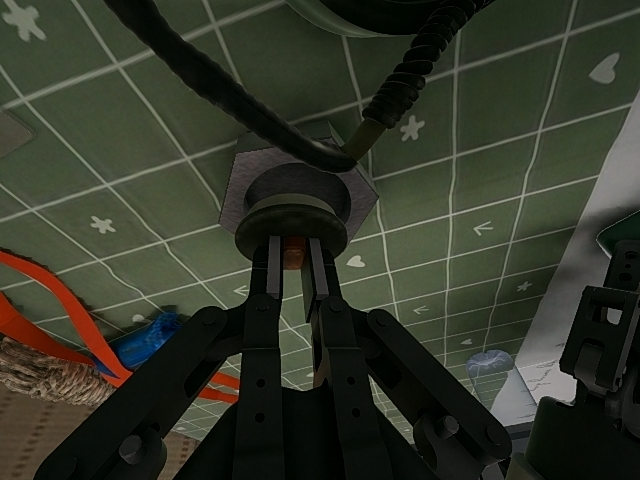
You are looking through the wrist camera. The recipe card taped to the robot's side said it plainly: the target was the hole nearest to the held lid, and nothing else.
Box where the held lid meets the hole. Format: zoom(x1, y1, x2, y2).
zoom(210, 150, 400, 340)
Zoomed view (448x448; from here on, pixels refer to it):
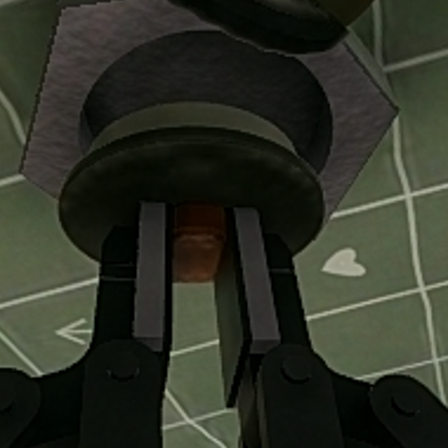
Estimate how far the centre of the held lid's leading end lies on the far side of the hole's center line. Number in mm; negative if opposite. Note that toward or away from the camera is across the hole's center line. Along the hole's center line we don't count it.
2.9
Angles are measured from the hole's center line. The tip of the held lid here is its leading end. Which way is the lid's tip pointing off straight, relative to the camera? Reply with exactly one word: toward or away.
toward
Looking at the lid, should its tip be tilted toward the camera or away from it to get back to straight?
away
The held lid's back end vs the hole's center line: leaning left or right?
left
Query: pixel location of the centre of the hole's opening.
[208, 143]
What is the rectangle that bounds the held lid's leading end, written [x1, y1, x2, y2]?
[86, 100, 298, 227]
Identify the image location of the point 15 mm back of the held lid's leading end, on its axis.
[194, 226]
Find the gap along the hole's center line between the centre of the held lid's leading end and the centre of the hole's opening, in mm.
6.8
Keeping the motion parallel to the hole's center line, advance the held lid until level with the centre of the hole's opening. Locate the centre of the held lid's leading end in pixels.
[192, 153]
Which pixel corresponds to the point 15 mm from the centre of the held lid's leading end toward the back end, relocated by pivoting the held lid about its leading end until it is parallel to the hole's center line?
[195, 216]
